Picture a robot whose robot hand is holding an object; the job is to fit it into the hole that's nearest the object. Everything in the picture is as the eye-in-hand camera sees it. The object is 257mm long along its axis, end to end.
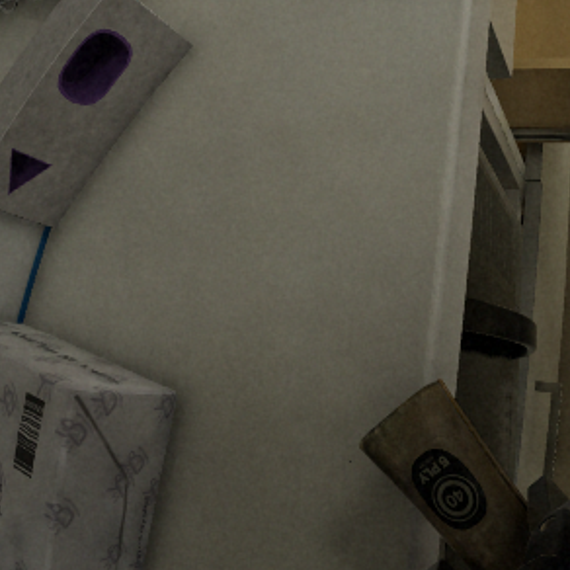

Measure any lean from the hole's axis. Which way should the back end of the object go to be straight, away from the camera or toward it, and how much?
Toward the camera, 7.5 degrees.
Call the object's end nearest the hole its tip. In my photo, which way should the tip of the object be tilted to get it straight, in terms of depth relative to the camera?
Away from the camera
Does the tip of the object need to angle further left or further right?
Further left
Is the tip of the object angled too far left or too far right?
Too far right
